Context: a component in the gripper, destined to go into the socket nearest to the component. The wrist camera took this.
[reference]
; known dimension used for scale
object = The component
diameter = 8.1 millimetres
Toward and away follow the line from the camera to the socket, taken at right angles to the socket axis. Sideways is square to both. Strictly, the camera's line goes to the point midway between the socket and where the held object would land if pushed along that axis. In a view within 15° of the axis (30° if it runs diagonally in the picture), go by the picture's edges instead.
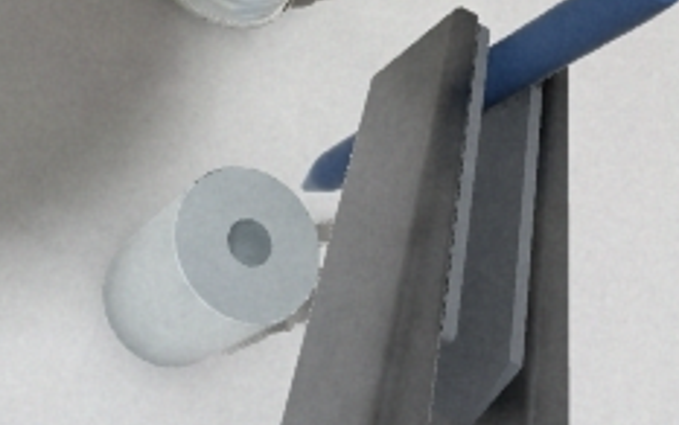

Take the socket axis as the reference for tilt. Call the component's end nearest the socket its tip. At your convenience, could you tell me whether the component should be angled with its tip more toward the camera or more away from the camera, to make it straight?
Toward

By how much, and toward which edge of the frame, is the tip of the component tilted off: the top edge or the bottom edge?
2° toward the top edge

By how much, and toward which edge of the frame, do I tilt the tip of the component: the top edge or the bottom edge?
2° toward the bottom edge

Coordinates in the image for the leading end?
(302, 188)

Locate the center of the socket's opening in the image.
(250, 242)

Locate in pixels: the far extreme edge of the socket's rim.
(267, 230)

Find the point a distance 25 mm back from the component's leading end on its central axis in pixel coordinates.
(363, 152)

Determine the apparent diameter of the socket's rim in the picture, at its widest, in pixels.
50

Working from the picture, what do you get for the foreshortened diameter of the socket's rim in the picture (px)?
43

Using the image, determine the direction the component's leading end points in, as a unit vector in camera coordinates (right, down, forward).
[-0.45, 0.37, 0.82]

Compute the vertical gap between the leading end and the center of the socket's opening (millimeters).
29

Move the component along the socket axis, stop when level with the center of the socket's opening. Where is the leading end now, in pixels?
(242, 230)
